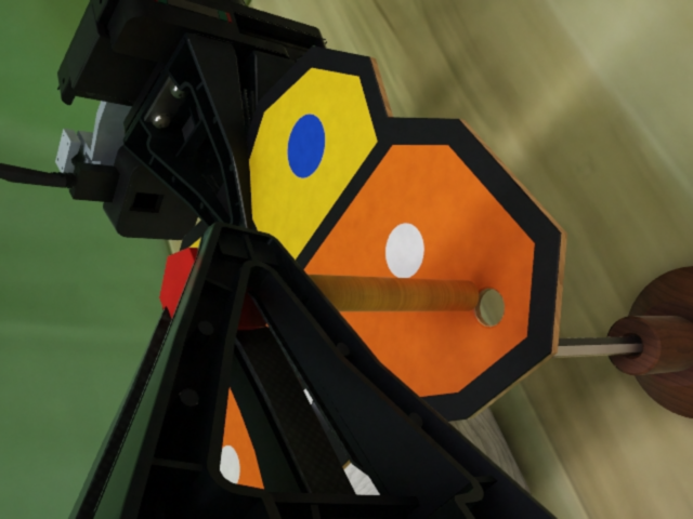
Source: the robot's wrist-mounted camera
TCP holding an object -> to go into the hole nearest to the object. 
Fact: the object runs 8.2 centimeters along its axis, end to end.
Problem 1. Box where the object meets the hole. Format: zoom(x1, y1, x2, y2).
zoom(340, 190, 520, 370)
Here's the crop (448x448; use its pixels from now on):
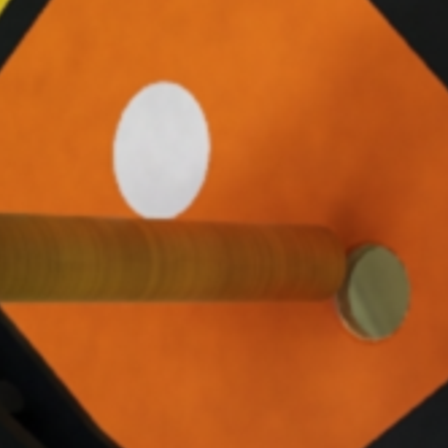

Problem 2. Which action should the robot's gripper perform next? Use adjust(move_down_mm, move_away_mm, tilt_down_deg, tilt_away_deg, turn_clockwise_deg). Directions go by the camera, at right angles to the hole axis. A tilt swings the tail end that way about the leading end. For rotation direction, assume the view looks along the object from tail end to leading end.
adjust(2.9, -3.8, 0, 0, 0)
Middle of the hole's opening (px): (369, 293)
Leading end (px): (325, 263)
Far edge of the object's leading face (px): (296, 263)
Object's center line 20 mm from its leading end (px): (187, 261)
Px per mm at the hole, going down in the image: 9.8
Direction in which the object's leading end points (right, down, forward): [0.77, 0.04, 0.64]
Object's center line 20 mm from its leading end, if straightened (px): (186, 260)
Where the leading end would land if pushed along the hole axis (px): (340, 264)
